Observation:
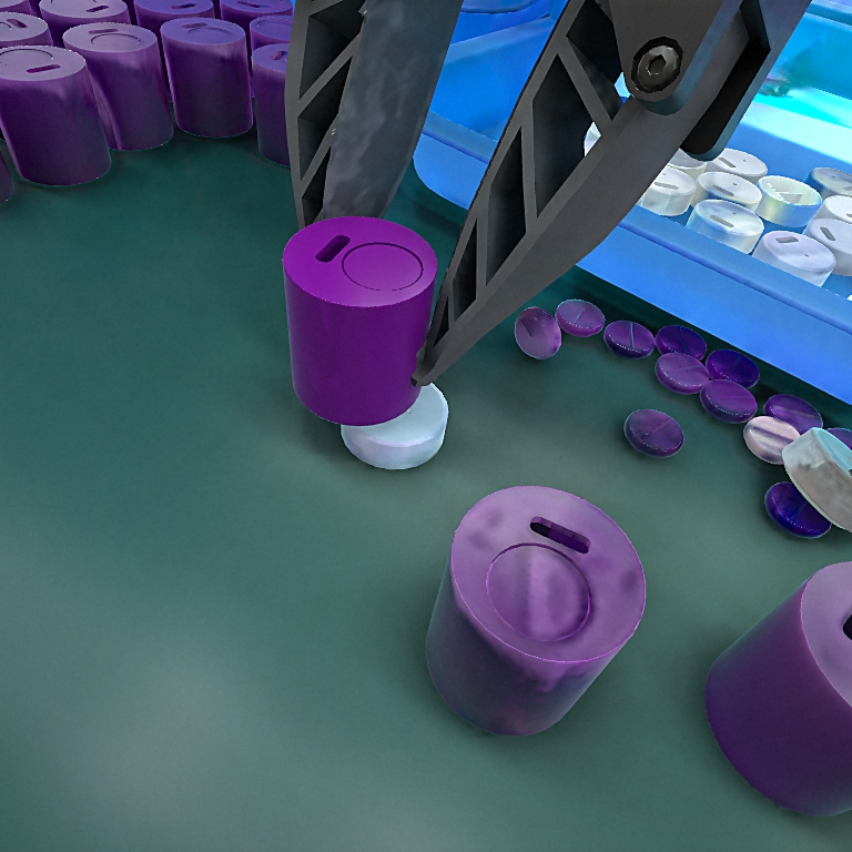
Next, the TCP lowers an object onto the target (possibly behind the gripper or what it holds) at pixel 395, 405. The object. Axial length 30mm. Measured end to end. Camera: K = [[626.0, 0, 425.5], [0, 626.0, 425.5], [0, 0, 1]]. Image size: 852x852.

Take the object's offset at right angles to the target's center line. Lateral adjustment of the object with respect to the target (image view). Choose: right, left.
Right
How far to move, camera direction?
4.0 mm toward the camera.
